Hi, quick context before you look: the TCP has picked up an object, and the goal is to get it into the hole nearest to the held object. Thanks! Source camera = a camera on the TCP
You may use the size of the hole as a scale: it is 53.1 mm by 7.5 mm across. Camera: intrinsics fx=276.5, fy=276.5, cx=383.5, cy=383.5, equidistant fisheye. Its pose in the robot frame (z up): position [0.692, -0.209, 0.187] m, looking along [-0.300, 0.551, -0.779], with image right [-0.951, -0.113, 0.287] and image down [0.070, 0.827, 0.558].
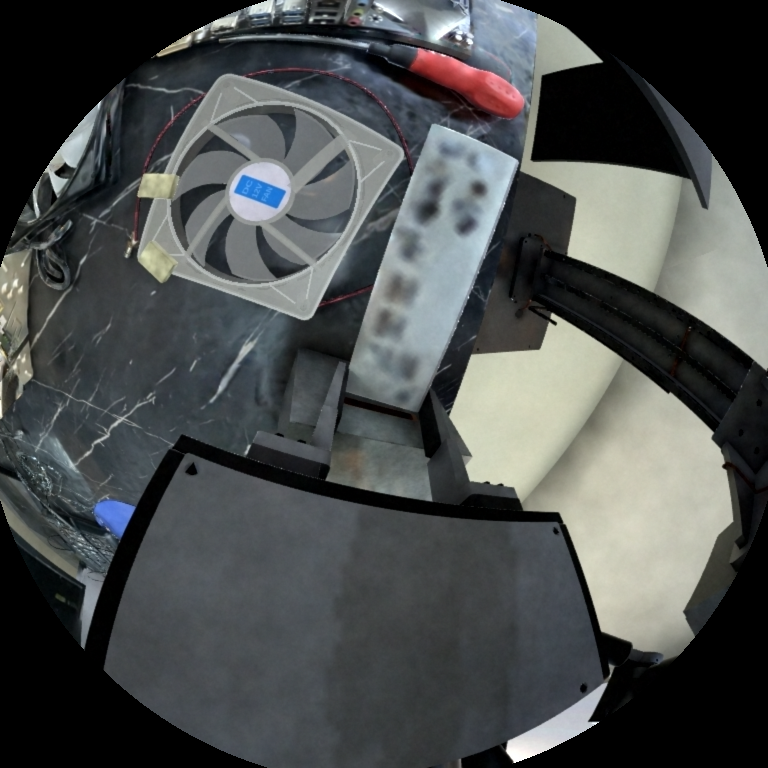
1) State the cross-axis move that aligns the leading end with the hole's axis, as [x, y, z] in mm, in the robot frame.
[-0.8, 0.3, -1.4]
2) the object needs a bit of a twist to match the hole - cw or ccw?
ccw
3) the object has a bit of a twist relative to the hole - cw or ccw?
cw
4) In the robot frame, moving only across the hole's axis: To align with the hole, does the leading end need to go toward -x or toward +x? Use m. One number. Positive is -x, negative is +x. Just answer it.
+0.0008
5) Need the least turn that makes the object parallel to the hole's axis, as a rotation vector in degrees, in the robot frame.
[-4, 1, -5]
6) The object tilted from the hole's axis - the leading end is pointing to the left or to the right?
right
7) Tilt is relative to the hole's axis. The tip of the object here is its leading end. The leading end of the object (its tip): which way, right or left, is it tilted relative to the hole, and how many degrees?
Right, 6.6°
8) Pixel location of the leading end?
(380, 401)
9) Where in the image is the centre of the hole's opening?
(377, 408)
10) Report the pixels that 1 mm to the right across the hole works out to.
1.6
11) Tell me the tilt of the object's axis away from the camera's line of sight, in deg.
62.1
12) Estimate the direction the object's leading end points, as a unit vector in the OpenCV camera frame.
[-0.32, 0.86, 0.41]
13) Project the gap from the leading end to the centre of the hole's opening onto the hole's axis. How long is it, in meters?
0.0067 m
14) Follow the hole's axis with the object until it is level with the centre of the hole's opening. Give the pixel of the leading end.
(376, 409)
